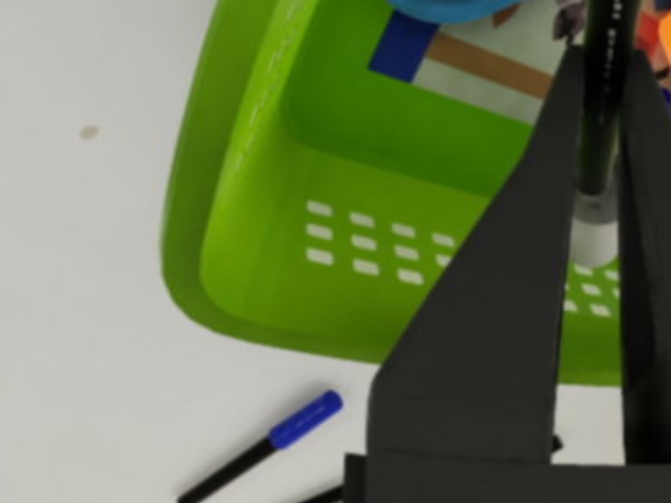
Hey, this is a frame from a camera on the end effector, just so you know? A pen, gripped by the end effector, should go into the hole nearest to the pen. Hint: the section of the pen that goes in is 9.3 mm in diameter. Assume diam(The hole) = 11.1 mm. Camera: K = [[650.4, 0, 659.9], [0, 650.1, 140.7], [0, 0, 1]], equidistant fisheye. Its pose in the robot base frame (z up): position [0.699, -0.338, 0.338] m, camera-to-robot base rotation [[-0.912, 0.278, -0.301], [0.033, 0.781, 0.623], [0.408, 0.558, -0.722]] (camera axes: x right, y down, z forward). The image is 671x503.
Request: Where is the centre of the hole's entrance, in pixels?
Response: (598, 186)
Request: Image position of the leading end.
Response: (591, 180)
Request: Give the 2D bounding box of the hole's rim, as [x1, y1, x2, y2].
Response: [576, 166, 620, 207]
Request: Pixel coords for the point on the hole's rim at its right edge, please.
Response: (620, 190)
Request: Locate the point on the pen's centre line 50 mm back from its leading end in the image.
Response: (606, 59)
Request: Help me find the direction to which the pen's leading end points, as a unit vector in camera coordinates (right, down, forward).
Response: [-0.15, 0.51, 0.85]
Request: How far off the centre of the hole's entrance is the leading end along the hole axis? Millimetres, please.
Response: 1 mm
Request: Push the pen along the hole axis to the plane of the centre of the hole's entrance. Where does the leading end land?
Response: (591, 182)
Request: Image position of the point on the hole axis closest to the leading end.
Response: (598, 184)
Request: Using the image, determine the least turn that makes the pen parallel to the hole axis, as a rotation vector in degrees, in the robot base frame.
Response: [-5, 1, 2]
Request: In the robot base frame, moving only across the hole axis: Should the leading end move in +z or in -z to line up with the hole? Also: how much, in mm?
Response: +z, 1 mm
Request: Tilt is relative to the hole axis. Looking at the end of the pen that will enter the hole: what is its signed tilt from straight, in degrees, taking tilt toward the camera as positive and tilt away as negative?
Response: 5.2°
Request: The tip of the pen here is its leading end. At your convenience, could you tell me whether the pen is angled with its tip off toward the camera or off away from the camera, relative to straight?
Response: Toward
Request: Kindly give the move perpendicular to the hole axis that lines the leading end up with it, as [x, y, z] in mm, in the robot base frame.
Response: [-1.4, 0.8, 1.5]
